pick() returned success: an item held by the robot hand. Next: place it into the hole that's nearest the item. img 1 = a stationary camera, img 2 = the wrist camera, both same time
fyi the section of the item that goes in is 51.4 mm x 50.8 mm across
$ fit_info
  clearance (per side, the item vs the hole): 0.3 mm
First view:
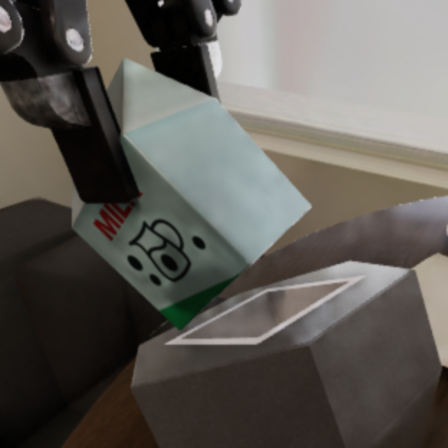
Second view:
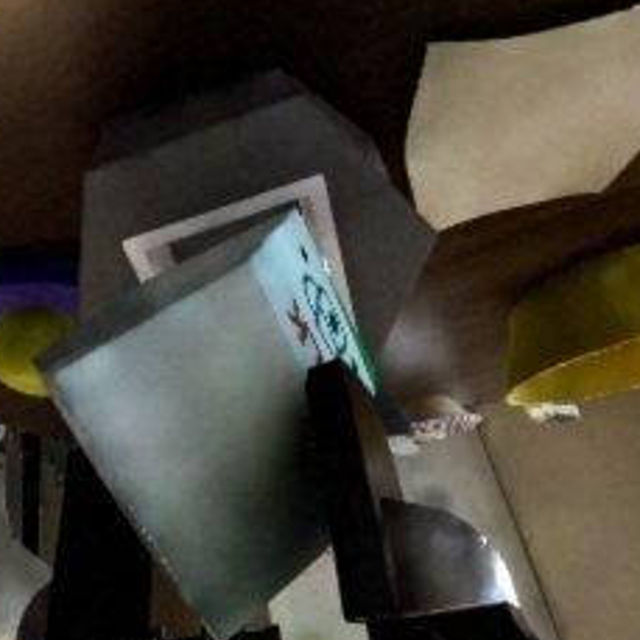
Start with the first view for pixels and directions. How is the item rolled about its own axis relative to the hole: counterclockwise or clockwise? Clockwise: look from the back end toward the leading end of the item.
counterclockwise
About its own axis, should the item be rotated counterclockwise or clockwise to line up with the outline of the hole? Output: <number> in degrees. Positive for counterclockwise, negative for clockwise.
-12
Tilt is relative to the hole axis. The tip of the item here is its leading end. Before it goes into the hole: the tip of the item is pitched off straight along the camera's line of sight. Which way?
Toward the lens
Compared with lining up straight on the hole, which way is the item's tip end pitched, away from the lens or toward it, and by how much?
Toward the lens, 6°
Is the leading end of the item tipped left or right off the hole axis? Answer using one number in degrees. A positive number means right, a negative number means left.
24
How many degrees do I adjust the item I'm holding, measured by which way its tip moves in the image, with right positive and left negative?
-24°
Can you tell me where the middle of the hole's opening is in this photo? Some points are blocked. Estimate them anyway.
[263, 310]
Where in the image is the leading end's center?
[247, 269]
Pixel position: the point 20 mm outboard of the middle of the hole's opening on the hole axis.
[245, 263]
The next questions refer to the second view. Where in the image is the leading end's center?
[257, 324]
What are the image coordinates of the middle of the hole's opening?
[249, 294]
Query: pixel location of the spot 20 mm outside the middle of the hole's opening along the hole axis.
[257, 332]
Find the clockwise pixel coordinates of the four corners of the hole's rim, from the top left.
[141, 251], [309, 194], [342, 331], [200, 373]
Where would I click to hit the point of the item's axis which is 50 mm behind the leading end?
[200, 421]
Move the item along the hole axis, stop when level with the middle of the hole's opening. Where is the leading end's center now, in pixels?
[250, 291]
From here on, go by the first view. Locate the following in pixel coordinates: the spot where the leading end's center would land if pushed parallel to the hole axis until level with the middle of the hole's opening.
[263, 310]
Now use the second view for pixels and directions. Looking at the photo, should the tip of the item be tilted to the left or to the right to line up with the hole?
To the left.
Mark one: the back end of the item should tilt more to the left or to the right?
right
